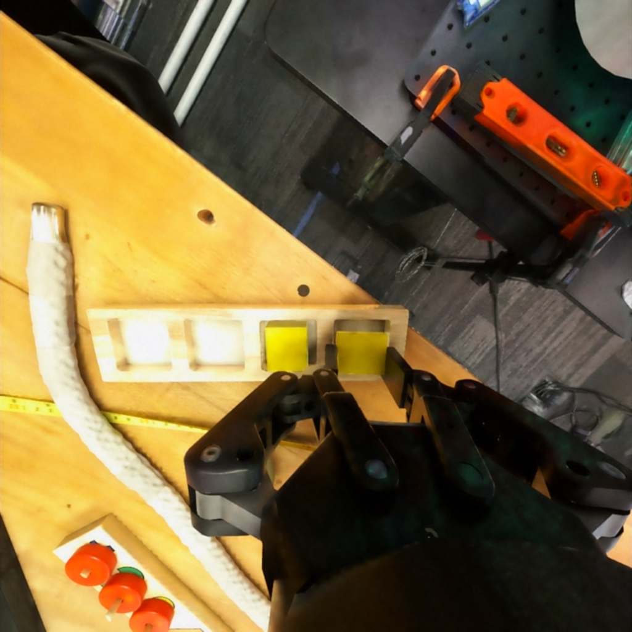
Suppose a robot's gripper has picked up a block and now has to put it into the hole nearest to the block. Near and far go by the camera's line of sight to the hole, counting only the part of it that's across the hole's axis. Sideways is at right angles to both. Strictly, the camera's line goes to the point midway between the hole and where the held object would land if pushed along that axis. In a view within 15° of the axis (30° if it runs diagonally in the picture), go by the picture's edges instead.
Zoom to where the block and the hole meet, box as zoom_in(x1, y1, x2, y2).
zoom_in(280, 290, 400, 410)
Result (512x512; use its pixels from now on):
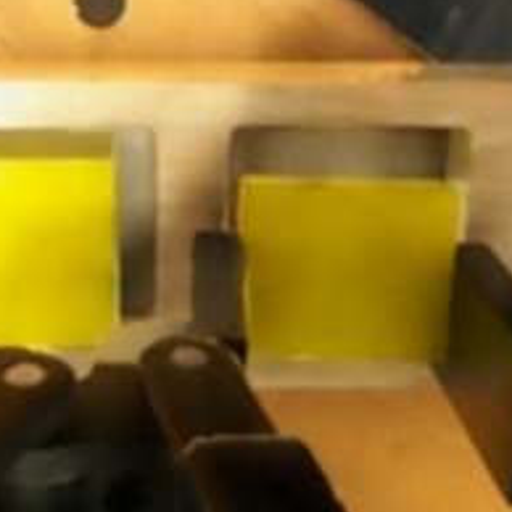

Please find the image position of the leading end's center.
(335, 258)

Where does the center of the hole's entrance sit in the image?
(344, 238)

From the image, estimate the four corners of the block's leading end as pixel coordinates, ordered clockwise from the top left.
(236, 174), (440, 179), (433, 342), (231, 337)

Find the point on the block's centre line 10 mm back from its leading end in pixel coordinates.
(347, 273)

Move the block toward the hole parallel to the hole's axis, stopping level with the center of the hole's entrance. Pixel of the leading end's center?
(328, 245)

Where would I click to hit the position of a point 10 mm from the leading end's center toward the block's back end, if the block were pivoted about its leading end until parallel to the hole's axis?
(348, 284)

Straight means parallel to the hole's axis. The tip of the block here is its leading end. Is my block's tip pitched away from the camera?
Yes.

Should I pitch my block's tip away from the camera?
No.

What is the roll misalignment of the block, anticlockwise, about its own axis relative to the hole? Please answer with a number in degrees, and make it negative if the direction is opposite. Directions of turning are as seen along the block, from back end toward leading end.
-0.9
